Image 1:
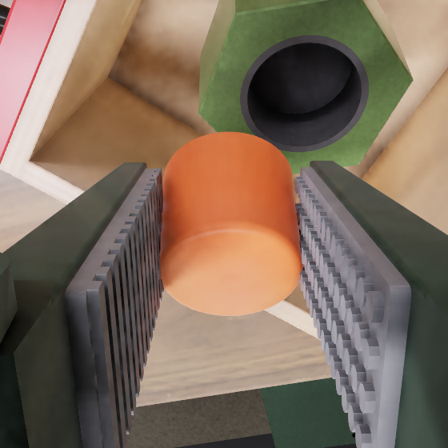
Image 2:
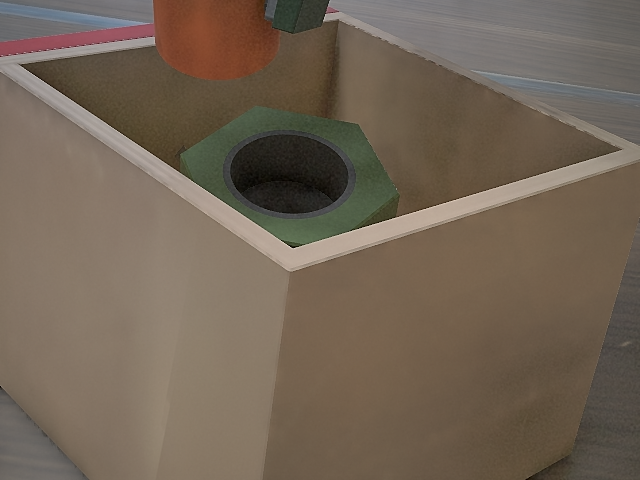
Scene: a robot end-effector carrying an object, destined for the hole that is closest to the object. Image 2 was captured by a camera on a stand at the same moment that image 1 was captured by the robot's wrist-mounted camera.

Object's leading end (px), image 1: [228, 184]
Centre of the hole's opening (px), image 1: [304, 98]
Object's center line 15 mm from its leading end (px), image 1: [229, 236]
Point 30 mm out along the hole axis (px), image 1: [317, 174]
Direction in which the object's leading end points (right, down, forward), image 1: [-0.03, -0.81, 0.58]
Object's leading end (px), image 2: [217, 39]
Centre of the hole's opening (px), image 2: [289, 172]
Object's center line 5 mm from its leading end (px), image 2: [217, 21]
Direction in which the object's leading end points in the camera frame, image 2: [-0.07, 0.65, 0.75]
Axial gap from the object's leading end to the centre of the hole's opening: 32.3 mm
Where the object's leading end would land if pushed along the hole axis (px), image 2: [214, 151]
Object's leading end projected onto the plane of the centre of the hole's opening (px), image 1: [226, 100]
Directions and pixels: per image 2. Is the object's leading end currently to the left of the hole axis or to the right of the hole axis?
Left
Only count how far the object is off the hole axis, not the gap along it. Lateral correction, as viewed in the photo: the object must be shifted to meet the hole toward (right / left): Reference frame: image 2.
Right
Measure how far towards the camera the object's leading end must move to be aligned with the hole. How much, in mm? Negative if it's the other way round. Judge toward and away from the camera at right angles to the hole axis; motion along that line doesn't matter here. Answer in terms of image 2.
6.0
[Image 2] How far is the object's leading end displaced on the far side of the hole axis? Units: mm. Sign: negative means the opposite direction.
6.0
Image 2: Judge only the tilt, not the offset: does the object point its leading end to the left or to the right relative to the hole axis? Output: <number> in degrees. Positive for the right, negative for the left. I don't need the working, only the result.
1
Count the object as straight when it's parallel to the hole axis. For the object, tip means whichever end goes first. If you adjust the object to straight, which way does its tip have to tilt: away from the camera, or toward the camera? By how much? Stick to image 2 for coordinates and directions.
Toward the camera, 4 degrees
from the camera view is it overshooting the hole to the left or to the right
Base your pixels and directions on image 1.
to the left
